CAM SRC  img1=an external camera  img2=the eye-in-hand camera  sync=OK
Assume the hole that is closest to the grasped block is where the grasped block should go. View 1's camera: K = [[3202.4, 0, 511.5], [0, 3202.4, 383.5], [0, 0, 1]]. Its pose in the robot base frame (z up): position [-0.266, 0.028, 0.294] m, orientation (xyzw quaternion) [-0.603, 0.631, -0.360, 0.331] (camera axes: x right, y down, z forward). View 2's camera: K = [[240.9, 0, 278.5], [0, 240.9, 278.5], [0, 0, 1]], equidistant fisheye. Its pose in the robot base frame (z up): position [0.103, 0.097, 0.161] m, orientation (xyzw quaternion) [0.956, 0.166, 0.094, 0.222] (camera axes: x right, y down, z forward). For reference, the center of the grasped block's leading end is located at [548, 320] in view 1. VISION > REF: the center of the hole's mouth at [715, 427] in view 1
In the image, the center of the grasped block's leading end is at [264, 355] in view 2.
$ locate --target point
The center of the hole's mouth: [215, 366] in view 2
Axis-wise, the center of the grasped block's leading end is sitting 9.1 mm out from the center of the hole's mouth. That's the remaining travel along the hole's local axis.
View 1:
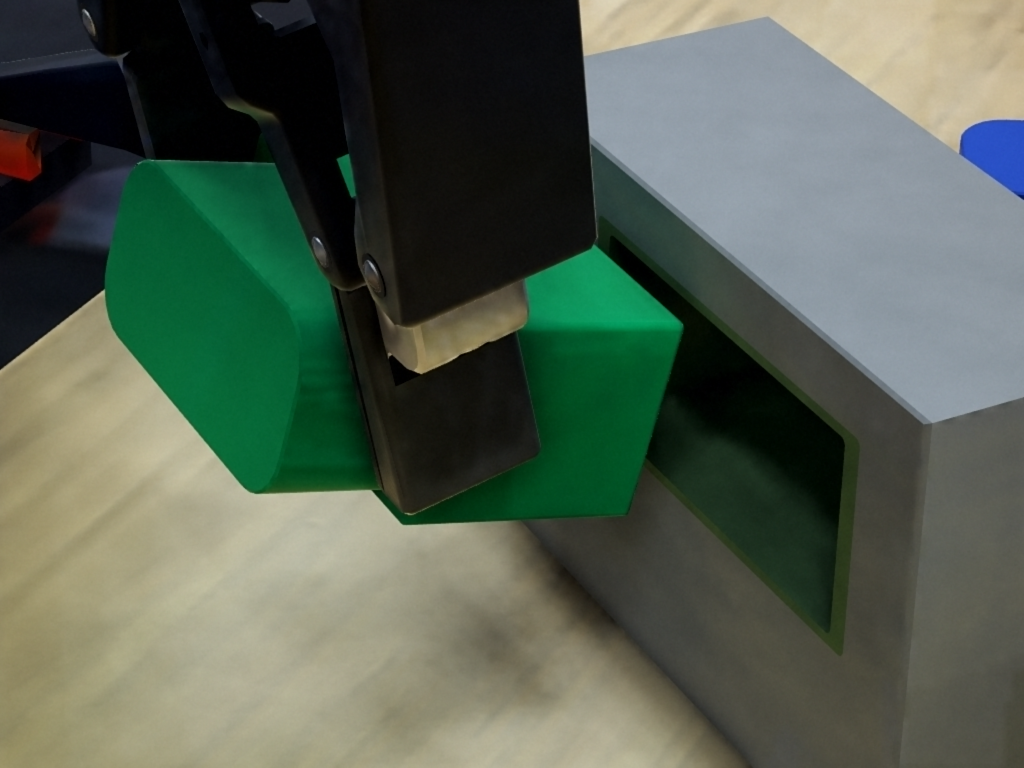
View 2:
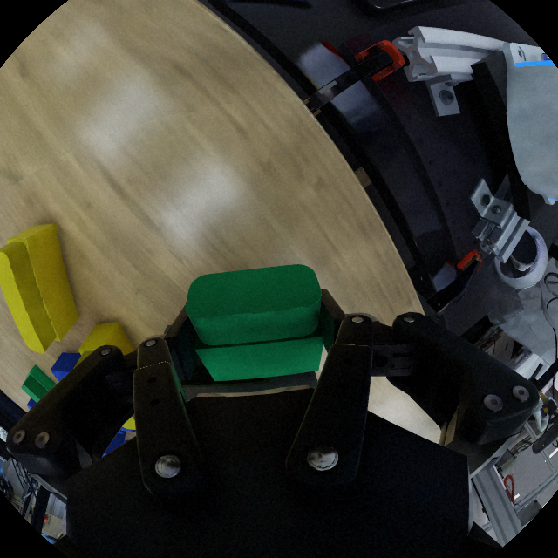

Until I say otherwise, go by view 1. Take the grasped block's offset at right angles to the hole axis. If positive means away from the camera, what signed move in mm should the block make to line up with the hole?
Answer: -26.2 mm
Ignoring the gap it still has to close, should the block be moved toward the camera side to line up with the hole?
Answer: Yes
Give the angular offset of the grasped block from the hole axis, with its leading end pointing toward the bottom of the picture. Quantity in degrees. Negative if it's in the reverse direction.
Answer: 11
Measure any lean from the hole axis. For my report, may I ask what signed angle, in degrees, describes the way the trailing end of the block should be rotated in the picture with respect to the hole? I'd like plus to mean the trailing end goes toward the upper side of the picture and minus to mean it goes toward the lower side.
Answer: -11°
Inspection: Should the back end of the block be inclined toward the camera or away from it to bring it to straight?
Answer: The back end should be inclined 9° away from the camera.
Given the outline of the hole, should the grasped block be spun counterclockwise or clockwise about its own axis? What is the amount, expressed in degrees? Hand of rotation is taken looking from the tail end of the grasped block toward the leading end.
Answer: 1° counterclockwise
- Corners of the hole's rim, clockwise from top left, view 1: [609, 232], [845, 439], [829, 636], [603, 416]
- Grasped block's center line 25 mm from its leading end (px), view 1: [403, 321]
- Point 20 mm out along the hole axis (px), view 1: [593, 461]
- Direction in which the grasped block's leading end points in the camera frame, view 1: [0.84, -0.01, 0.54]
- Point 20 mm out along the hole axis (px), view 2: [207, 344]
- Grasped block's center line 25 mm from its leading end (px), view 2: [259, 332]
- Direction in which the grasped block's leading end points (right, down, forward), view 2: [0.05, 0.74, 0.67]
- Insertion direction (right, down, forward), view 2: [0.06, 0.88, 0.46]
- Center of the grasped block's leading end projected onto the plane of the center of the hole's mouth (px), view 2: [265, 364]
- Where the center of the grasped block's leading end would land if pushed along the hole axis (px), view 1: [601, 306]
